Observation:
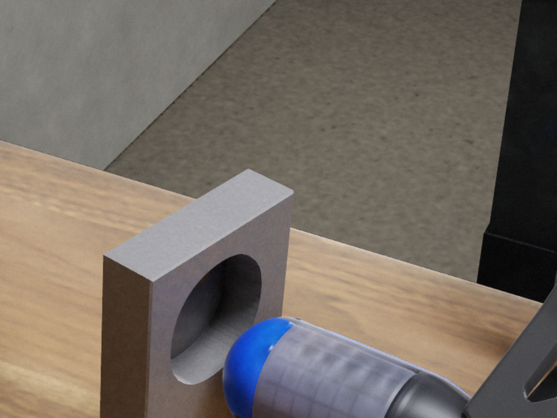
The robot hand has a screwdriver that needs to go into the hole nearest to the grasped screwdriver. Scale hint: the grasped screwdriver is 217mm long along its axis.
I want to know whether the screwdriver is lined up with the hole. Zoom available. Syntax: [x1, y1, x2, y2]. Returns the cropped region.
[50, 128, 340, 418]
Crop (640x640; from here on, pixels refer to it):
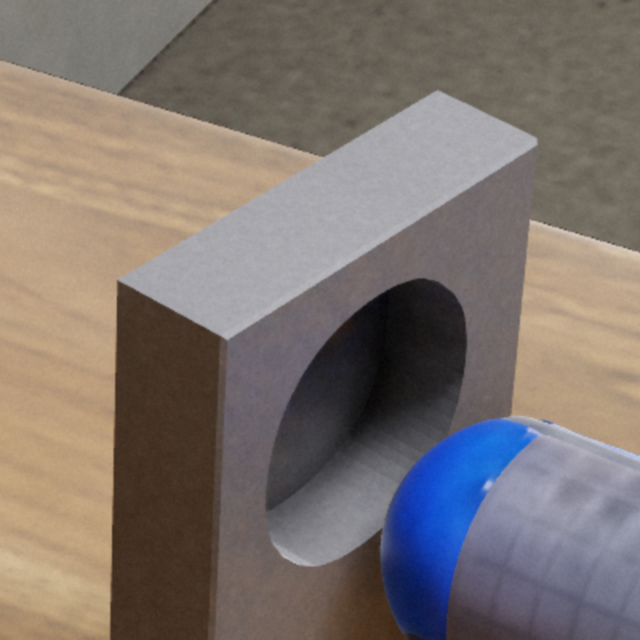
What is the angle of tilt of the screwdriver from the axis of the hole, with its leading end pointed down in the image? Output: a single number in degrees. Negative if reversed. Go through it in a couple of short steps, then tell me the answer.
Leading end at [407, 508]
20 mm back along its center line: [544, 566]
If it were straight, that would be at [535, 579]
The difference has a component of 16.1 px up in the image
At about 8.28 px/mm, that's 16.1 / 8.28 = 1.9 mm
Its tail end leans asin(1.9 / 20) = 5° that way, so its leading end points down in the image
Answer: 5
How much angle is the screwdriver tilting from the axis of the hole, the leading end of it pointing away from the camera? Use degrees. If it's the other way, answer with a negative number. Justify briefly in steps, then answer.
Leading end at [407, 508]
20 mm back along its center line: [544, 566]
If it were straight, that would be at [535, 579]
The difference has a component of 2.8 px away from the camera
At about 3.56 px/mm, that's 2.8 / 3.56 = 0.8 mm
Its tail end leans asin(0.8 / 20) = 2° that way, so its leading end points towards the camera
Answer: -2
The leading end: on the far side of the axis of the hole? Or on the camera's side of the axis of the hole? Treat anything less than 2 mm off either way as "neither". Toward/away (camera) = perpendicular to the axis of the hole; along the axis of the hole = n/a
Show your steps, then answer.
Leading end at [407, 508], hole at [368, 423]
Gap along the axis ≈ 2.1 mm
Pushed straight in, it lands at [394, 501]
Its miss has a component of 60.2 px away from the camera
Scale that way ≈ 3.91 px/mm
Offset = 60.2 / 3.91 = 15.4 mm
Answer: Far side
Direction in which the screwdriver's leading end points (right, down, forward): [-0.84, -0.31, 0.44]
